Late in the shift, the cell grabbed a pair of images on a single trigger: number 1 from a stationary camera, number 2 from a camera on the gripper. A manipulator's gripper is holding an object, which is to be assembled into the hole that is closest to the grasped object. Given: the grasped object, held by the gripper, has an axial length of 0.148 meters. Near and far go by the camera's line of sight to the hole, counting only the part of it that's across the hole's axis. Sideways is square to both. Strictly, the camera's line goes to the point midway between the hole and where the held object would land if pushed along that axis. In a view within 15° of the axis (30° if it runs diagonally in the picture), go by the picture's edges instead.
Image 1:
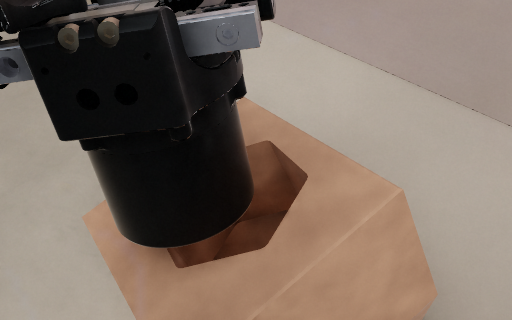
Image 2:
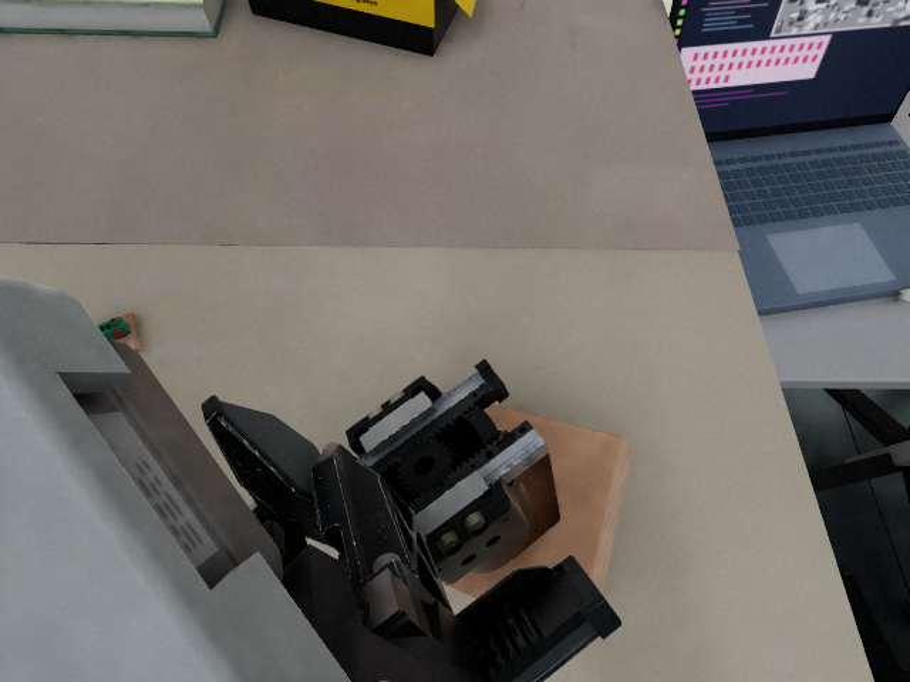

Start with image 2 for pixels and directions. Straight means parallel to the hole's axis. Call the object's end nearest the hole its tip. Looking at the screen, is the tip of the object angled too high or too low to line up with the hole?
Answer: Too low
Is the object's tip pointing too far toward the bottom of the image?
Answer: Yes
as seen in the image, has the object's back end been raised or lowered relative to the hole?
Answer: it's been raised.
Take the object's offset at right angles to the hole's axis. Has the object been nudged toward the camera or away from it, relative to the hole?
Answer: Away from it
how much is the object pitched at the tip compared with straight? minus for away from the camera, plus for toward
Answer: -4°
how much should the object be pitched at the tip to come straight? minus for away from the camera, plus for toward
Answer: +4°
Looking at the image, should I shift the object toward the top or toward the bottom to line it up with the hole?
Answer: Shift it toward the top of the image.
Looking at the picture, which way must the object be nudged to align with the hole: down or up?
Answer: Up
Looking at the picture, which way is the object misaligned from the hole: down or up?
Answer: Down
